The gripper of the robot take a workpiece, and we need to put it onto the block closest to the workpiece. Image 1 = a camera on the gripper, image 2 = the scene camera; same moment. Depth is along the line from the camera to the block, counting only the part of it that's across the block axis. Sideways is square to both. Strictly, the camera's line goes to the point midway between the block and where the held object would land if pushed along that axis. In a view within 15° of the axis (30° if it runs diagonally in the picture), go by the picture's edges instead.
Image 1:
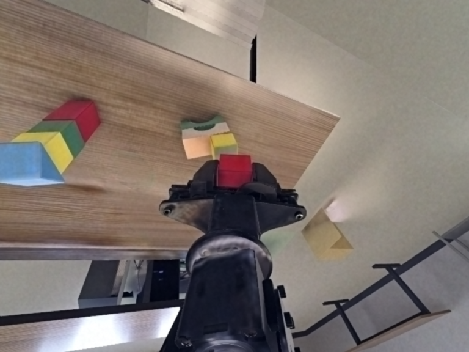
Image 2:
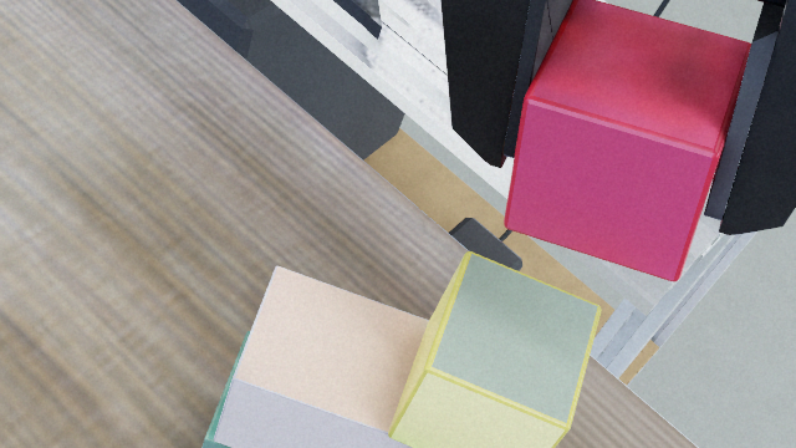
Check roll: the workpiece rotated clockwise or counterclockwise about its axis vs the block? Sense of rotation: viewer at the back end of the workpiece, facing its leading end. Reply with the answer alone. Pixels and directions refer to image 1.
Clockwise
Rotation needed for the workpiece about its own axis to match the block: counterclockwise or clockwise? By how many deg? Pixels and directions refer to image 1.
4.6° counterclockwise
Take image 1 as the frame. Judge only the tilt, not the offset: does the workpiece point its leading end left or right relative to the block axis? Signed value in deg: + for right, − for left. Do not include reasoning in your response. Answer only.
11.5
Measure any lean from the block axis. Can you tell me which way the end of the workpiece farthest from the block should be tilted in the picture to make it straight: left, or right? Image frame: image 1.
Right
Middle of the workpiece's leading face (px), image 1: (234,166)
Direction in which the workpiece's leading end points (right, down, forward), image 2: [-0.05, 0.67, 0.74]
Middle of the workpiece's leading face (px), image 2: (610,200)
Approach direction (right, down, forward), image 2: [-0.24, 0.56, 0.79]
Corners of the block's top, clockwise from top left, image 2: (467,246), (604,304), (571,430), (423,368)
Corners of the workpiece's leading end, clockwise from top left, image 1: (220,153), (250,155), (248,178), (219,176)
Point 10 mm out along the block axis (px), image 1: (227,160)
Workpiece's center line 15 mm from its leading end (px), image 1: (234,174)
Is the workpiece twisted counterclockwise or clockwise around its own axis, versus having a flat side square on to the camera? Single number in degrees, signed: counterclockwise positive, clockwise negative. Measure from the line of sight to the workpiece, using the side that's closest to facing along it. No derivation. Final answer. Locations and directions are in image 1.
-2.1
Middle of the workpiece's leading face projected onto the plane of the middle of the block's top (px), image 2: (543,303)
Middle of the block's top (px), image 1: (226,156)
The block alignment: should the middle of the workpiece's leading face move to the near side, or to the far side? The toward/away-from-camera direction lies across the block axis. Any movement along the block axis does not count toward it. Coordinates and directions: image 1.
Far side
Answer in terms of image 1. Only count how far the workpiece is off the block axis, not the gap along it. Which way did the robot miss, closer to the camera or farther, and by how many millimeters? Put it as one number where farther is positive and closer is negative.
-8 mm
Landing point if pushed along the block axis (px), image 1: (228,149)
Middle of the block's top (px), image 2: (517,335)
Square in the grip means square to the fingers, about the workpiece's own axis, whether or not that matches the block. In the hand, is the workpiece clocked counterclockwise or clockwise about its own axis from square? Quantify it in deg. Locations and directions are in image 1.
0.4° clockwise
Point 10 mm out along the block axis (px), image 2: (534,308)
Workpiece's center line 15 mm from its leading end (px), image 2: (626,137)
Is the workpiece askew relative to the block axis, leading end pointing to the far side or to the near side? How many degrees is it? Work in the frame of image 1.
6.9° to the far side
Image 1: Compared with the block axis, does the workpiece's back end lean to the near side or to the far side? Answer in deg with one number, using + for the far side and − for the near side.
-6.9
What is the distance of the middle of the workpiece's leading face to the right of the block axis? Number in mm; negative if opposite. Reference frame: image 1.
5
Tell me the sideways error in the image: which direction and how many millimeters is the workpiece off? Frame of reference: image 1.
Right, 5 mm
